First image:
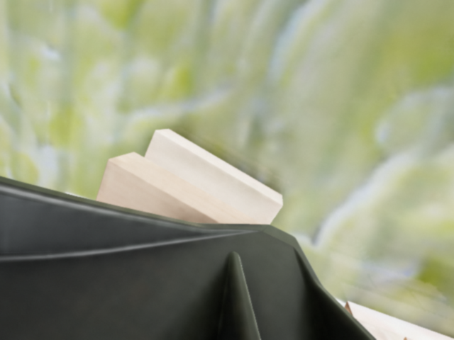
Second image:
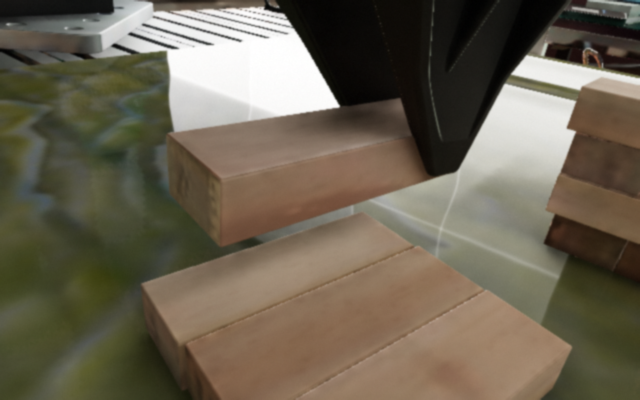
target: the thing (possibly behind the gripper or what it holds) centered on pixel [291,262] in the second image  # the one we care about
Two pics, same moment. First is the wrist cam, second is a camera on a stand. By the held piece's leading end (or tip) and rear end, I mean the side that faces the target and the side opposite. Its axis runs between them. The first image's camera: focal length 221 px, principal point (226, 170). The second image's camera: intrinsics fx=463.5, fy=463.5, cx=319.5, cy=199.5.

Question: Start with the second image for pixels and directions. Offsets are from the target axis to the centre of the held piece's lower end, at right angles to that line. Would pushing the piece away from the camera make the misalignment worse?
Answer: Yes

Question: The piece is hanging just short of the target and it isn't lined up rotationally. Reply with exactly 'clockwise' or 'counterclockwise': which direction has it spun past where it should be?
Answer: counterclockwise

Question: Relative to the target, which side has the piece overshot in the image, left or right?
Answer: Right

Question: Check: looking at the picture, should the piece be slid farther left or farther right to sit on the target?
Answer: Farther left

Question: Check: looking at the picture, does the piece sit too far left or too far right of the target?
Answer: Too far right
